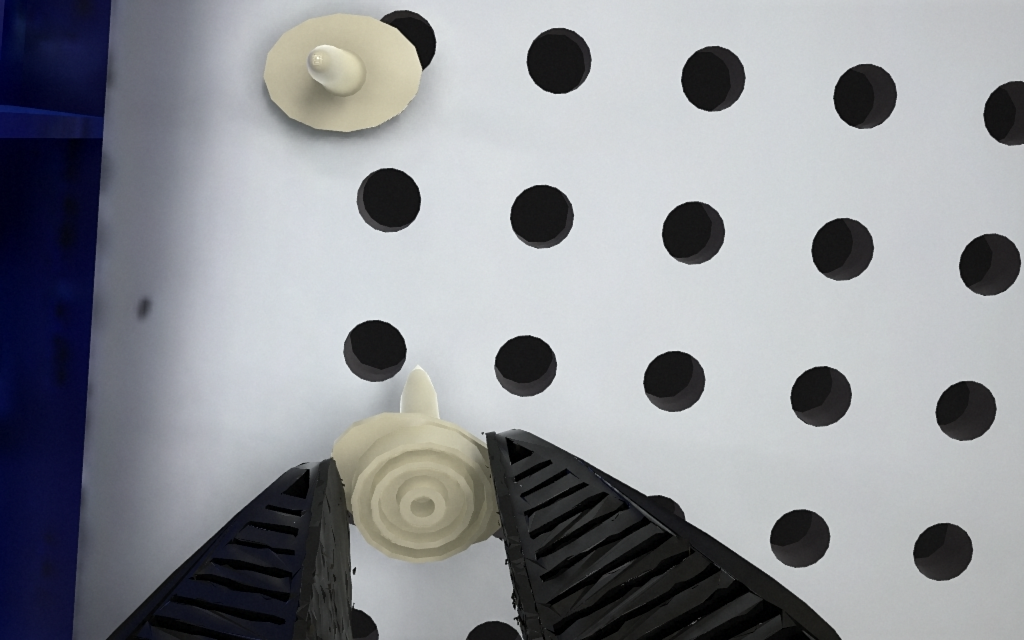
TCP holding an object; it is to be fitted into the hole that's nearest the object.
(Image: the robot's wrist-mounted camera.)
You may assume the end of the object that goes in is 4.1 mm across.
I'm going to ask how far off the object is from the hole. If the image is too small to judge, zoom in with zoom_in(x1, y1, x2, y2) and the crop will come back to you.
zoom_in(330, 250, 580, 500)
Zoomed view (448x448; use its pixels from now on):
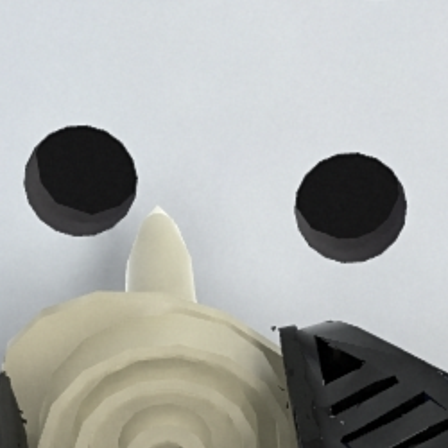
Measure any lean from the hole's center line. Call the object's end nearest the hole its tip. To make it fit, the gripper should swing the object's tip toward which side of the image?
Right
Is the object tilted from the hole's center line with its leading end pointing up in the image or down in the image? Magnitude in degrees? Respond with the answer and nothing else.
up, 15°
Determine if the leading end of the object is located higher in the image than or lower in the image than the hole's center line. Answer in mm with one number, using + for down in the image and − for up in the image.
-1
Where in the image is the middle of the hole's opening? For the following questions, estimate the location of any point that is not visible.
(80, 181)
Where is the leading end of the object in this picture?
(157, 204)
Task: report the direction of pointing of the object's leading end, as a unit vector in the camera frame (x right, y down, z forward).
[-0.09, -0.40, 0.91]
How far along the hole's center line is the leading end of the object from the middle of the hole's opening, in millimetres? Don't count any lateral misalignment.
Hard to tell from nearly end-on: about 6 to 26 mm. A look from the side would settle it.
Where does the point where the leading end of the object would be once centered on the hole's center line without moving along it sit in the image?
(64, 217)
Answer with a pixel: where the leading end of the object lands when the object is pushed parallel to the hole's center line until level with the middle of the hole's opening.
(165, 169)
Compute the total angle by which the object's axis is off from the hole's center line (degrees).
16°
